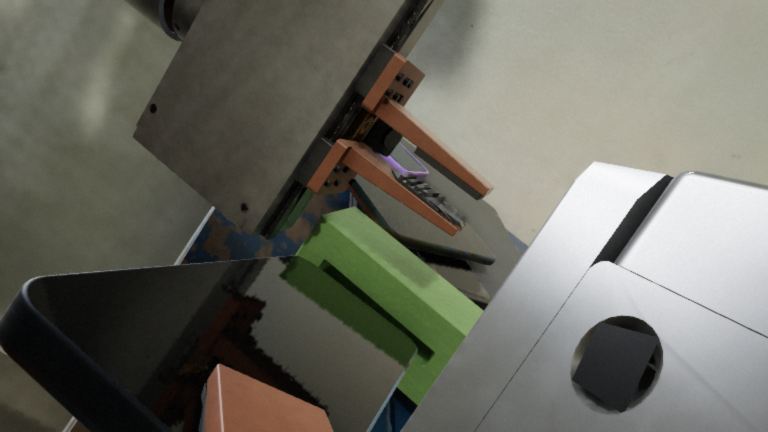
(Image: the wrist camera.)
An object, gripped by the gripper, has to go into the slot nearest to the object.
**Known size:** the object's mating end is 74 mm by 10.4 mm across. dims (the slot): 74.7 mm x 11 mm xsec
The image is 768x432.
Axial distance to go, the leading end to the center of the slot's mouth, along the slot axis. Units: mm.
15 mm

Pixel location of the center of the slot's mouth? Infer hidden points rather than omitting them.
x=372, y=312

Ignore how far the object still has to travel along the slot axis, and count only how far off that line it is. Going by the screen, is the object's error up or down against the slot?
The error is up on the screen.

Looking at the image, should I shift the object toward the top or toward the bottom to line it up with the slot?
Shift it toward the bottom of the image.

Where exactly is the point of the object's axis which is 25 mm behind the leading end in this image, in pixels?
x=340, y=314

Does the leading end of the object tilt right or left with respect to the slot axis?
left

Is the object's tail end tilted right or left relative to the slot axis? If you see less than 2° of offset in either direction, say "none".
right

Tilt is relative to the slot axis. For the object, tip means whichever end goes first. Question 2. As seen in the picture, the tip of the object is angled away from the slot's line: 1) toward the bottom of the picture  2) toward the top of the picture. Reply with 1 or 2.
1

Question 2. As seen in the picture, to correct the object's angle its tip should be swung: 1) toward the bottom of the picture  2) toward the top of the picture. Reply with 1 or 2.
2

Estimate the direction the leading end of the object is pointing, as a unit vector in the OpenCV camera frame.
[0.19, 0.05, 0.98]

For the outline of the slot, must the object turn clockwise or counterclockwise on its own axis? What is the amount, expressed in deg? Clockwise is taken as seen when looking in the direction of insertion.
3° clockwise

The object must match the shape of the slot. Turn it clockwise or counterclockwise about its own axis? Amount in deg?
3° clockwise

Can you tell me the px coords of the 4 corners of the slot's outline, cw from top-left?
x=324, y=258, x=435, y=353, x=423, y=368, x=313, y=274

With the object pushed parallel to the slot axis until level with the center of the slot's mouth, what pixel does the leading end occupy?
x=365, y=299

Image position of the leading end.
x=354, y=307
